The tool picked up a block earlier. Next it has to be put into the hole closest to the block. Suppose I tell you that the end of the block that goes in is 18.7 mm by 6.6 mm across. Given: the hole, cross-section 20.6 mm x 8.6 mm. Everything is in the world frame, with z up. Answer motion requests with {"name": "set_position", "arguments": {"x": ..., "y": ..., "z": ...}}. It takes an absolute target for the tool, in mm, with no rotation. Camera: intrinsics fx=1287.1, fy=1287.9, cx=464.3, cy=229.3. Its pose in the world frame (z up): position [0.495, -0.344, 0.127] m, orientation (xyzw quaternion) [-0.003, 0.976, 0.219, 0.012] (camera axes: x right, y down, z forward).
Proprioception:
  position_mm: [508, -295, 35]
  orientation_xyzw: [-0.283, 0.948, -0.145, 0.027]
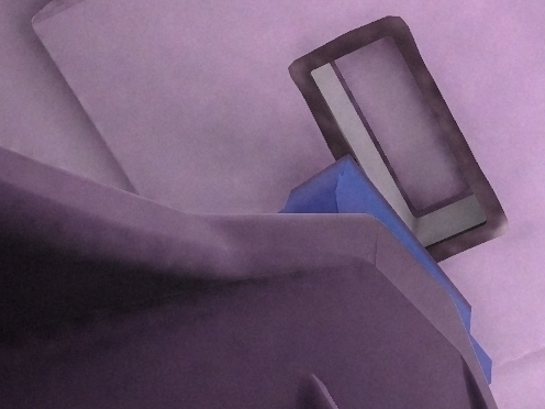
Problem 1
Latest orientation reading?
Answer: [-0.283, 0.948, -0.145, 0.027]

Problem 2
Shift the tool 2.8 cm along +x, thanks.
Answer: {"name": "set_position", "arguments": {"x": 536, "y": -295, "z": 35}}
